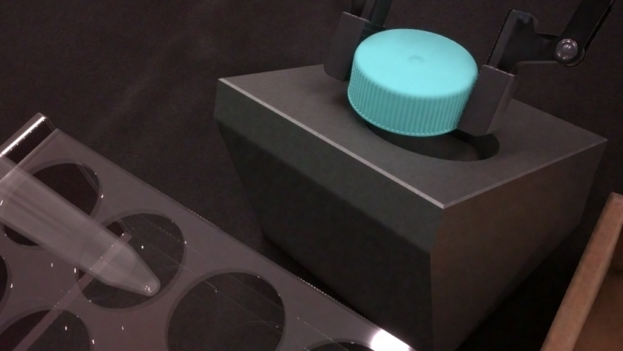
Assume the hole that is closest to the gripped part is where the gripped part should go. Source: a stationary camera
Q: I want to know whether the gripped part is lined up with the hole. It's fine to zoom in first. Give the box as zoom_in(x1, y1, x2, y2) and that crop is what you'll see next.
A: zoom_in(240, 0, 580, 340)
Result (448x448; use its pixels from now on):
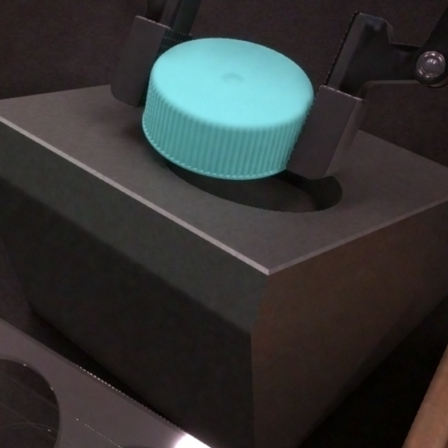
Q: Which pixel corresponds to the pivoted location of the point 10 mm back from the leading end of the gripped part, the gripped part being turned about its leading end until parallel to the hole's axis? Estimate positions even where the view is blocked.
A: [234, 84]
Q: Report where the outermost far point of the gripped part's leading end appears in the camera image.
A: [234, 86]
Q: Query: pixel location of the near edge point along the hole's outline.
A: [243, 204]
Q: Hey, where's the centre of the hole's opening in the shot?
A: [251, 169]
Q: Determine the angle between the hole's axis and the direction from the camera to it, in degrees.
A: 69
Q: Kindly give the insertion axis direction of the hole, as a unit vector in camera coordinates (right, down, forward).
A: [-0.17, 0.88, 0.45]
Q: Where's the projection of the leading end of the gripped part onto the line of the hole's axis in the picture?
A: [259, 139]
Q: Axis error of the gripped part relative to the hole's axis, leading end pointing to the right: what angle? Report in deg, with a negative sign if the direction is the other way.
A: 2
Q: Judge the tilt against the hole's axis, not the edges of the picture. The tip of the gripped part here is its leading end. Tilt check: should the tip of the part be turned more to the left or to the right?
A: left
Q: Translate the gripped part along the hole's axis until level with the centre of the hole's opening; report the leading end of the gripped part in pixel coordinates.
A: [215, 158]
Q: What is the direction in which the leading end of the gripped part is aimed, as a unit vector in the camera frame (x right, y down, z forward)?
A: [-0.07, 0.74, 0.67]
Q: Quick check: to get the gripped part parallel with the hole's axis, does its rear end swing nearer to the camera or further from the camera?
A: further
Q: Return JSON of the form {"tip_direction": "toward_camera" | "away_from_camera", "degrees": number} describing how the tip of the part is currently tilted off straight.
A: {"tip_direction": "away_from_camera", "degrees": 16}
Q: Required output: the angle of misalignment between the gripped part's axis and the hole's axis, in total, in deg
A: 16
